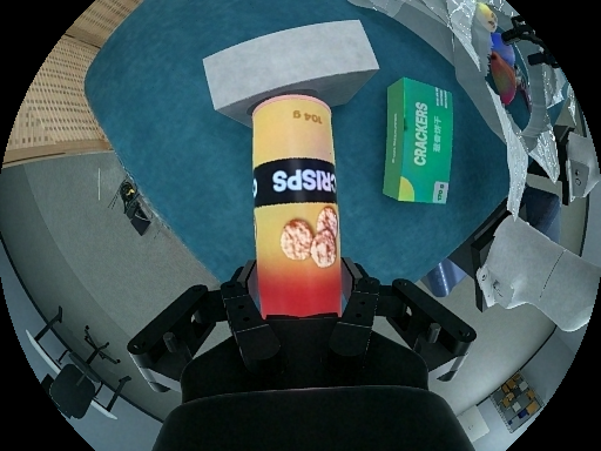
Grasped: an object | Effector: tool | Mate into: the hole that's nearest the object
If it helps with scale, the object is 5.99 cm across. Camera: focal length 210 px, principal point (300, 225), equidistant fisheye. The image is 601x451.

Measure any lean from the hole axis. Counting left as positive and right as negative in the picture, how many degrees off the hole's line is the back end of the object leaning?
11.8°
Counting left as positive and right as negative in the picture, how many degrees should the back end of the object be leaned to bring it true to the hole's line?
-11.8°
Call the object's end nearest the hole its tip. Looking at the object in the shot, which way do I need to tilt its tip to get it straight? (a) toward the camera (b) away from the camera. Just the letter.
a
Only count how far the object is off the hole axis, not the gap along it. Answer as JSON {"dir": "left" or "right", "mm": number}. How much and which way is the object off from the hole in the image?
{"dir": "right", "mm": 4.2}
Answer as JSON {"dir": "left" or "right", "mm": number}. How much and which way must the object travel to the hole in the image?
{"dir": "left", "mm": 4.2}
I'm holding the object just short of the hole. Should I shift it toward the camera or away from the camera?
I should shift it away from the camera.
